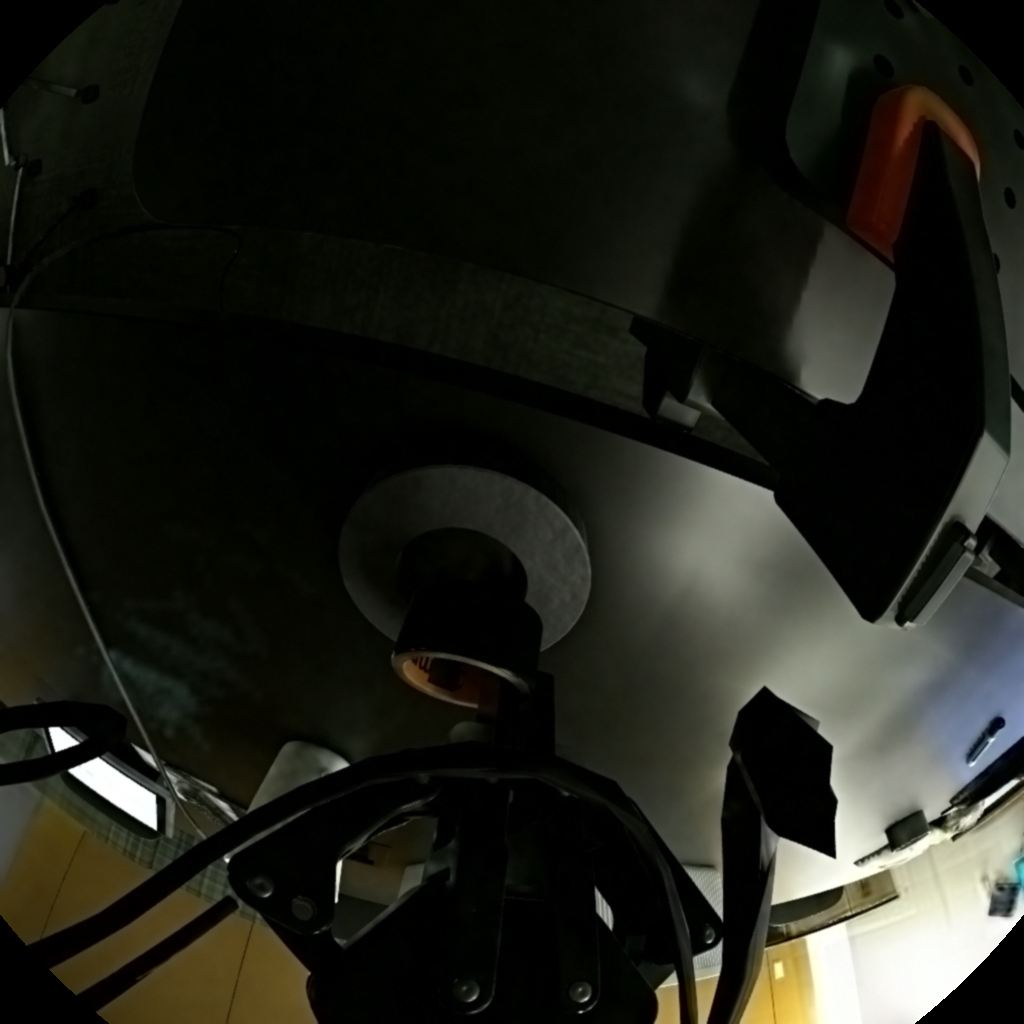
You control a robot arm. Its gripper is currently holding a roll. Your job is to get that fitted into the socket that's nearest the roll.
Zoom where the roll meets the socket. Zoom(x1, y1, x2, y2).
zoom(290, 420, 620, 750)
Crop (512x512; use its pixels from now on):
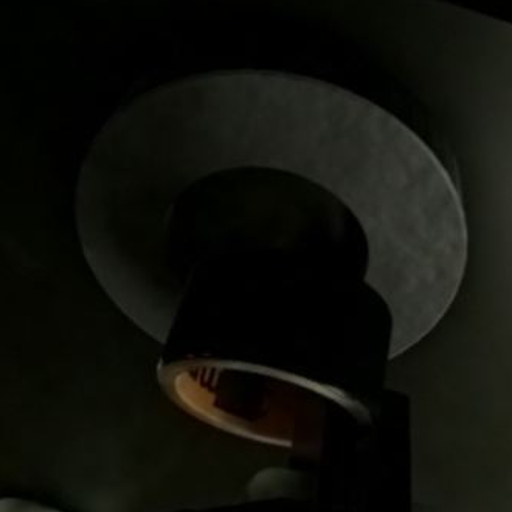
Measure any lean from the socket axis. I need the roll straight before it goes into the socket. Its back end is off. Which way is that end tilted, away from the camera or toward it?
Away from the camera.
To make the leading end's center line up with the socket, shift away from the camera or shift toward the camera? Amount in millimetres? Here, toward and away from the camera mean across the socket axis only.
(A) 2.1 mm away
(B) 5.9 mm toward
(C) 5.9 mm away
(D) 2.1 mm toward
B
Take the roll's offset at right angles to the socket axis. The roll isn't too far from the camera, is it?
Yes, it is.
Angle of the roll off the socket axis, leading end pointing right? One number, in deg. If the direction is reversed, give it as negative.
4
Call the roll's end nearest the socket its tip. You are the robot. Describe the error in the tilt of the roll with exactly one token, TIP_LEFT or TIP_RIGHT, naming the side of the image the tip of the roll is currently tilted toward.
TIP_RIGHT
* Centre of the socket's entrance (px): (264,253)
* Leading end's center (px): (288,306)
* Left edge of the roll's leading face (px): (188,278)
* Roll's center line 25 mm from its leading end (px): (262,406)
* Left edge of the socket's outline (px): (162,231)
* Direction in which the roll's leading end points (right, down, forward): [0.18, -0.71, 0.68]
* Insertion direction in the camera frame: [0.06, -0.52, 0.85]
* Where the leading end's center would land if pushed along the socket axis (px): (293,279)
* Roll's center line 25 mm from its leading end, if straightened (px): (273,392)
